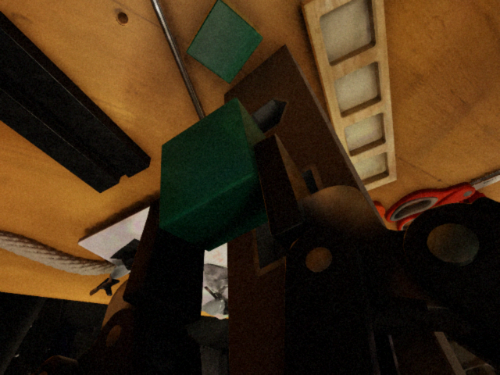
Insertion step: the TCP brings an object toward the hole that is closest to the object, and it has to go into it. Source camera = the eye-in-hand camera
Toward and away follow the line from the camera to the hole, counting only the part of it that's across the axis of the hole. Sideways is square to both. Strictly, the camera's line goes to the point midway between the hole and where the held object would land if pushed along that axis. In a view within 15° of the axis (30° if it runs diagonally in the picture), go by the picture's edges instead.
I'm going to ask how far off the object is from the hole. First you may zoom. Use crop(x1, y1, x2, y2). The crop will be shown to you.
crop(180, 80, 410, 310)
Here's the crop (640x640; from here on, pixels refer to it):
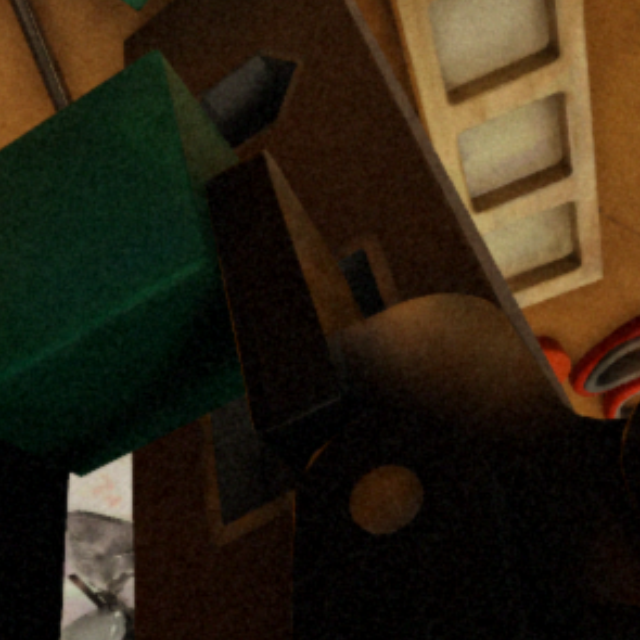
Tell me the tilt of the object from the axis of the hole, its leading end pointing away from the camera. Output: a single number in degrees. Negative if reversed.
13
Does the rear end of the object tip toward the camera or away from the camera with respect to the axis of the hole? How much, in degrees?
toward, 13°
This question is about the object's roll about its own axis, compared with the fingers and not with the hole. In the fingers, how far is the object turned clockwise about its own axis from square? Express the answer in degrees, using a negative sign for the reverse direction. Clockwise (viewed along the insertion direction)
1
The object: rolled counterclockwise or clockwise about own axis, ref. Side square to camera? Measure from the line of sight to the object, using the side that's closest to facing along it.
clockwise
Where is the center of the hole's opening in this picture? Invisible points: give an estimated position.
(296, 378)
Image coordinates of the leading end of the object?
(168, 315)
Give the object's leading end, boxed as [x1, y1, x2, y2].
[61, 168, 312, 478]
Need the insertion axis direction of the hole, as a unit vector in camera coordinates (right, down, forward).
[0.62, 0.53, 0.58]
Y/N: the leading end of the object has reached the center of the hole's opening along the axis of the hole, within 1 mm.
no
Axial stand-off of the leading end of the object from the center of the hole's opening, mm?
26 mm
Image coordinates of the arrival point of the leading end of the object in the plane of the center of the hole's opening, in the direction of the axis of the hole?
(278, 404)
